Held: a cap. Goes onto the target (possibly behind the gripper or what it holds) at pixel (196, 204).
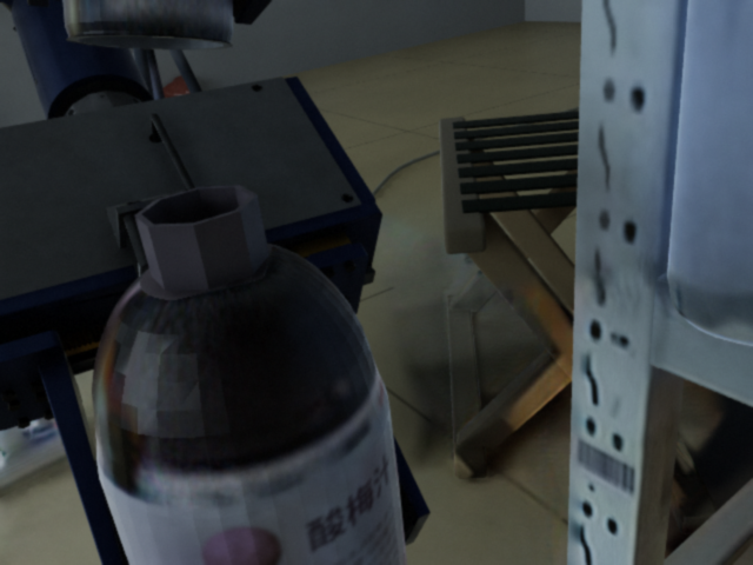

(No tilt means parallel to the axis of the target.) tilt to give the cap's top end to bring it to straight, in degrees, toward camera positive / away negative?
+10°

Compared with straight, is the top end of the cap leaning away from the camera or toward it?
Away

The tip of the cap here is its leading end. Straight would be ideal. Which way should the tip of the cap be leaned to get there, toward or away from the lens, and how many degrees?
Away from the lens, 10°

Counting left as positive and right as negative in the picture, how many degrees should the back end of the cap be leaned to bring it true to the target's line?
10°

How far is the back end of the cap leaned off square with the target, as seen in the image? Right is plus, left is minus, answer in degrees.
10°

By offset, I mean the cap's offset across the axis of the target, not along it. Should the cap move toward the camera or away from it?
toward

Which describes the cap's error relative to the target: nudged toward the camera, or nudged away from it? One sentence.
It's nudged away from the camera.

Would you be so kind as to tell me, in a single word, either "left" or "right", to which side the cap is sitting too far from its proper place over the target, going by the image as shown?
left

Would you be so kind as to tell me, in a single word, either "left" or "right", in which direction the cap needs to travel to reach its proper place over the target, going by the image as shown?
right

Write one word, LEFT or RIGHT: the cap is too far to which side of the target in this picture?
LEFT
